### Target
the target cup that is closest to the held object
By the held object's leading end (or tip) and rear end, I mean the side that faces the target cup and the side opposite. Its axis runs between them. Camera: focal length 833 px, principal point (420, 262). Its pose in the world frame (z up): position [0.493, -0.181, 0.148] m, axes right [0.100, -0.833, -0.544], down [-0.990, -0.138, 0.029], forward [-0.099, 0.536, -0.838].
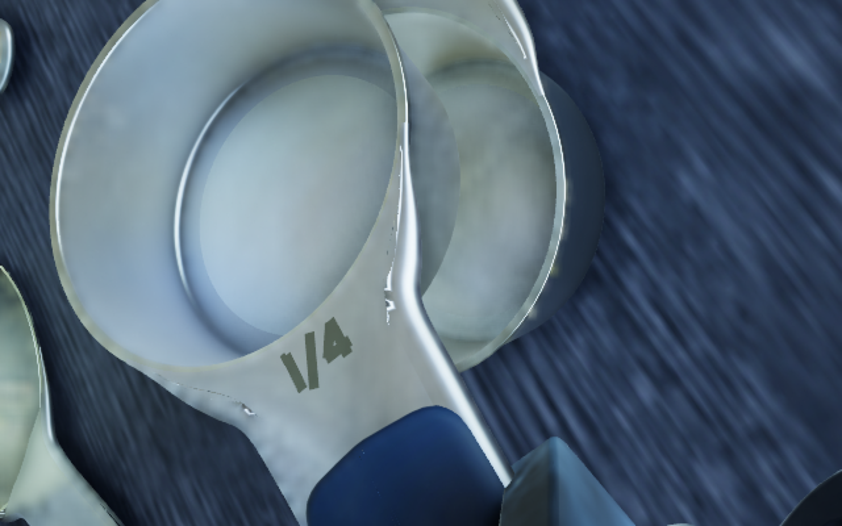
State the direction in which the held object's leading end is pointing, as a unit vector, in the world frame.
[-0.24, 0.08, -0.97]
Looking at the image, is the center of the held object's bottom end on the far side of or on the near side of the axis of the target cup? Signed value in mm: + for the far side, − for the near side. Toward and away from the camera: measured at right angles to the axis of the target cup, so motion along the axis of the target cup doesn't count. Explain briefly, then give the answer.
Leading end at (309, 203), target cup at (388, 196)
Gap along the axis ≈ 15.0 mm
Pushed straight in, it lands at (364, 205)
Its miss has a component of 23.4 px to the far side
Scale that way ≈ 4.61 px/mm
Offset = 23.4 / 4.61 = 5.1 mm
=> 5.1
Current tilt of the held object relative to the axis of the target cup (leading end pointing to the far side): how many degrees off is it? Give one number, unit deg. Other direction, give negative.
6
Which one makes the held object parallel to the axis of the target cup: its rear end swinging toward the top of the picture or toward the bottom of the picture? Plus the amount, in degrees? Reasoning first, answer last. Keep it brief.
Leading end at (309, 203)
20 mm back along its center line: (231, 165)
If it were straight, that would be at (216, 199)
The difference has a component of 33.9 px toward the top of the picture
At about 7.08 px/mm, that's 33.9 / 7.08 = 4.8 mm
Its rear end leans asin(4.8 / 20) = 14° that way, so its leading end points toward the bottom of the picture
=> 14° down
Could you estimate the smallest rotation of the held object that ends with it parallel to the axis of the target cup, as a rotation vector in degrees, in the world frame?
[-5, -14, 0]
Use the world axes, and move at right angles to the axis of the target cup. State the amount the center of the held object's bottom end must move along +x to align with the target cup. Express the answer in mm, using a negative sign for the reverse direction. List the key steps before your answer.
Move toward the bottom of the picture ≈ -1.9 mm, along [-1.00, -0.05, 0.00]
Move to the far side ≈ -5.1 mm, along [-0.05, 1.00, 0.00]
x: -1.9 × -1.0 + -5.1 × -0.05 = 2.2 mm
=> 2.2
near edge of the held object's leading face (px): (461, 216)
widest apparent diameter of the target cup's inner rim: 365 px
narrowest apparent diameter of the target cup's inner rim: 297 px
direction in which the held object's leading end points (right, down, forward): [0.43, 0.20, 0.88]
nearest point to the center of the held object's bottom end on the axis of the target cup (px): (334, 192)
